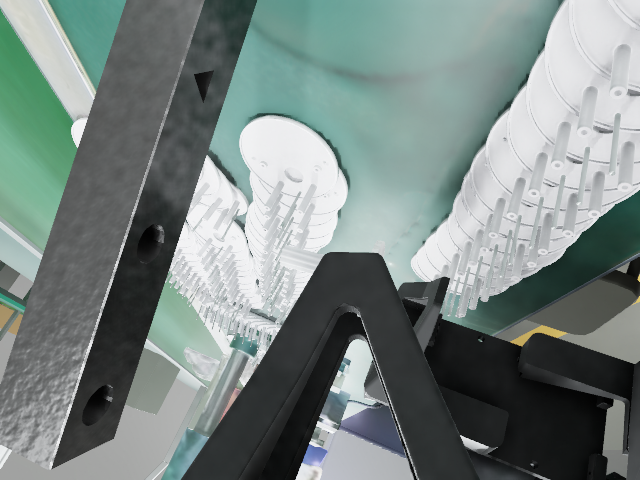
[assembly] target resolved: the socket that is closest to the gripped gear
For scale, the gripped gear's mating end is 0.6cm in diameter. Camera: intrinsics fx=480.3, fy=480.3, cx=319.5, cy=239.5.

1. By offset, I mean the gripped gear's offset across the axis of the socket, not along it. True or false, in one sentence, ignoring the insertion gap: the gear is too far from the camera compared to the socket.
True, it is too far from the camera.
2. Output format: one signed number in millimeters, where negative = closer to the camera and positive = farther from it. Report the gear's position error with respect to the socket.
13
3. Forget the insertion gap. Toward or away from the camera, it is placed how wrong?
Too far away from the camera
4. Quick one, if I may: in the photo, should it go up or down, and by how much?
Down, 9 mm
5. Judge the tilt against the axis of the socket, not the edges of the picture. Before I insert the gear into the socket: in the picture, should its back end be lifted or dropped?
Dropped
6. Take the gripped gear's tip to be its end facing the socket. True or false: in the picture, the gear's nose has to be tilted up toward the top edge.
True
